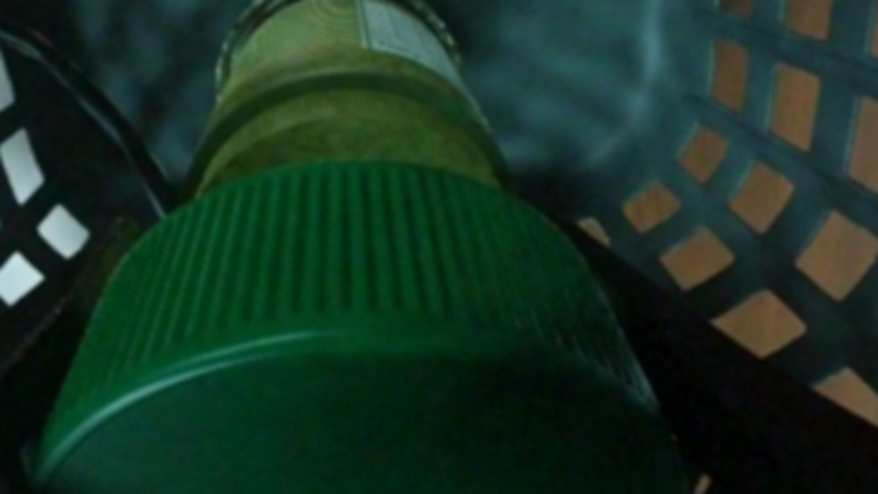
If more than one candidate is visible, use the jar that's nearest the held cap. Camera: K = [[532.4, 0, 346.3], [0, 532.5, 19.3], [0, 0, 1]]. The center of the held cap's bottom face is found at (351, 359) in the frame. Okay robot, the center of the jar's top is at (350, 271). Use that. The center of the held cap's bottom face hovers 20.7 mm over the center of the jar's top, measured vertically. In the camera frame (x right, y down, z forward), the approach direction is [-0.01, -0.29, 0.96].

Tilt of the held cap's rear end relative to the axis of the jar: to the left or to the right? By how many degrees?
0°
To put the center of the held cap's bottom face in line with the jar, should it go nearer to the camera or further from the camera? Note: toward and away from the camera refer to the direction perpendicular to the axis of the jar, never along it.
further
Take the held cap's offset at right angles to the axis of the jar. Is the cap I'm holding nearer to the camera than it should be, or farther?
It's nearer than it should be.
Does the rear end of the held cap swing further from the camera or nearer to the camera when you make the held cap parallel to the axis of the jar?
nearer
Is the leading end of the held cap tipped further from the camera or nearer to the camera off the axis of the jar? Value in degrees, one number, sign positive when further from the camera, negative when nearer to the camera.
-6
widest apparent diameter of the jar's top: 343 px
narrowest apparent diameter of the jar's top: 281 px
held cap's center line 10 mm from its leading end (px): (354, 444)
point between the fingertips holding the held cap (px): (345, 251)
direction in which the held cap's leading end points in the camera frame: [-0.02, -0.39, 0.92]
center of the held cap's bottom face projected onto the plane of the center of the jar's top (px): (348, 249)
